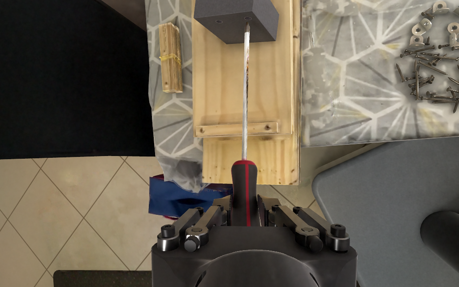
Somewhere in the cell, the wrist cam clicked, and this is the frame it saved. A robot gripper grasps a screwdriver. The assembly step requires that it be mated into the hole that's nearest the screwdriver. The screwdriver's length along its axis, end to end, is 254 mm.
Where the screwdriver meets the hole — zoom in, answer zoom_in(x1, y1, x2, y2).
zoom_in(180, 0, 280, 100)
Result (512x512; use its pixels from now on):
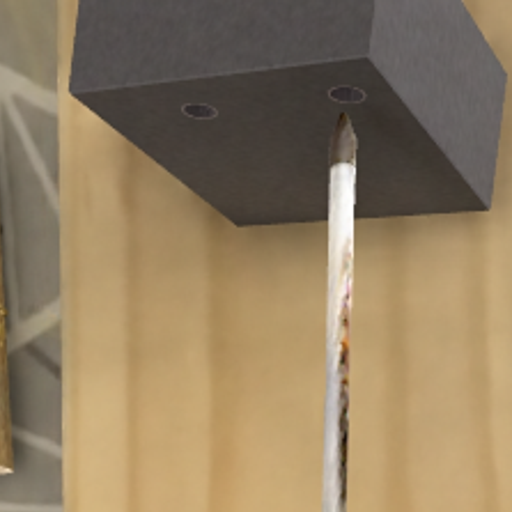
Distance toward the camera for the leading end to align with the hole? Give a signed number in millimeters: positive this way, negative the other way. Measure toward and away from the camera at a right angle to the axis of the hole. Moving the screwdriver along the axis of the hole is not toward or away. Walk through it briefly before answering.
Leading end at (343, 114), hole at (346, 94)
Gap along the axis ≈ 5.7 mm
Pushed straight in, it lands at (346, 86)
Its miss has a component of 8.3 px toward the camera
Scale that way ≈ 2.28 px/mm
Offset = 8.3 / 2.28 = 3.6 mm
Answer: -3.6
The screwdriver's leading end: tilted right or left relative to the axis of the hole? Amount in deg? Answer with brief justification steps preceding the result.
Leading end at (343, 114)
50 mm back along its center line: (344, 339)
If it were straight, that would be at (313, 362)
The difference has a component of 27.9 px right
At about 5.06 px/mm, that's 27.9 / 5.06 = 5.5 mm
Its rear end leans asin(5.5 / 50) = 6° that way, so its leading end points left
Answer: Left, 6°
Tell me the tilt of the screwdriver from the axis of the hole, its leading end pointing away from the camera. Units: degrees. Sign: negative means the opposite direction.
15
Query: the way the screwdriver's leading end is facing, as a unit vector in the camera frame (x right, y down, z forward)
[0.01, -0.97, 0.23]
